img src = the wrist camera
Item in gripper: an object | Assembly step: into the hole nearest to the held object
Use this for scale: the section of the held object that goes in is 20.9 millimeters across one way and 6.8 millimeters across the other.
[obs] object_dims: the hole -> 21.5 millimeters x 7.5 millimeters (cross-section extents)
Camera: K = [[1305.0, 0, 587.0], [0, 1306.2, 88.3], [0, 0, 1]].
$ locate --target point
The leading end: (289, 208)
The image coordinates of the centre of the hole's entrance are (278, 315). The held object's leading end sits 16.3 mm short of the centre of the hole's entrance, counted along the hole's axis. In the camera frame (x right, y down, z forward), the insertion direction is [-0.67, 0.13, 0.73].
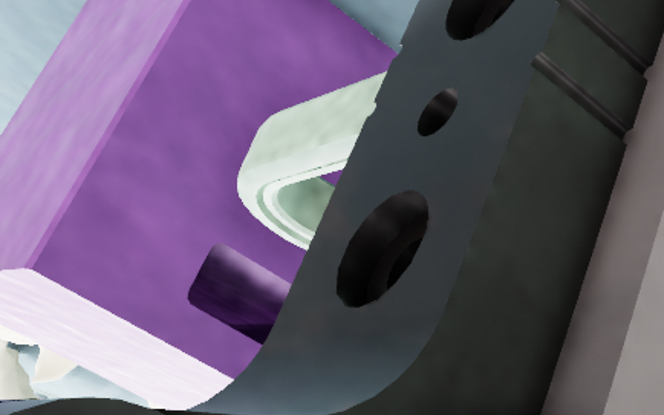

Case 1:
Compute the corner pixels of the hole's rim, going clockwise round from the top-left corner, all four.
(216, 238), (364, 328), (337, 387), (183, 300)

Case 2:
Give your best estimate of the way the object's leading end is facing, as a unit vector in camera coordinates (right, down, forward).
[-0.71, 0.21, 0.67]

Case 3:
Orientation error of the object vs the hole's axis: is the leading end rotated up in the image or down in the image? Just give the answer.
Down

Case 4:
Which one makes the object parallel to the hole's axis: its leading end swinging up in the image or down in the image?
Up

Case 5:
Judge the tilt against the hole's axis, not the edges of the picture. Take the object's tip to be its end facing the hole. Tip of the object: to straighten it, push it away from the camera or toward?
Away

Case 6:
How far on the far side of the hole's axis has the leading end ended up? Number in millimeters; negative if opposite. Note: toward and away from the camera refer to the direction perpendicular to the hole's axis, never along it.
-7.4

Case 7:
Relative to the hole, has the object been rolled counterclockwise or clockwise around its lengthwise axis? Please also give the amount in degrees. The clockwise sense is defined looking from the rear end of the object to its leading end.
Counterclockwise, 1 degree

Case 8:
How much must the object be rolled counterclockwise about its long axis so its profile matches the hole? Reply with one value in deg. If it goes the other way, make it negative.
-1

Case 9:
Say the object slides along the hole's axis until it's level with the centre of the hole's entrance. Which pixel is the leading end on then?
(214, 218)
